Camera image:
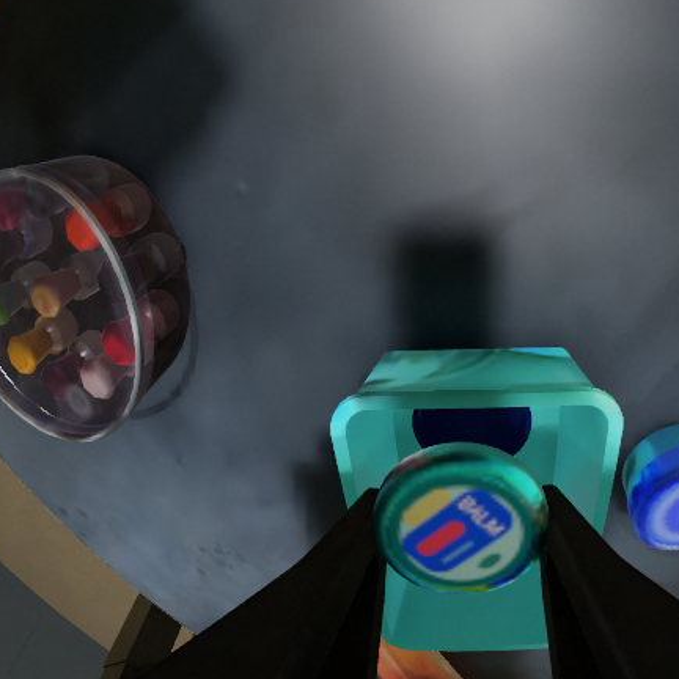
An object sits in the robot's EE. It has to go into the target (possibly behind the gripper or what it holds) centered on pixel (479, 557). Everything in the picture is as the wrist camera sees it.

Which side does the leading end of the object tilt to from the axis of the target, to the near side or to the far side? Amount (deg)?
Far side, 9°
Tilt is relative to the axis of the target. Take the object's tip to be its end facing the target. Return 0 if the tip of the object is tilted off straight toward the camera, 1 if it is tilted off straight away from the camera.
1
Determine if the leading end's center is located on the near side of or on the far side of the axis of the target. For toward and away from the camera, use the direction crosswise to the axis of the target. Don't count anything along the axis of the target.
Near side
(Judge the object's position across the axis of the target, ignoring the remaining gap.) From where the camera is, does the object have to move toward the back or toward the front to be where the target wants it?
back
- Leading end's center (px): (461, 517)
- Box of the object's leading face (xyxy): [375, 442, 546, 578]
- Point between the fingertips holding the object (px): (461, 507)
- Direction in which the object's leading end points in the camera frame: [0.00, -0.32, 0.95]
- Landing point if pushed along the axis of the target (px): (461, 465)
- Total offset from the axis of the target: 34.3 mm
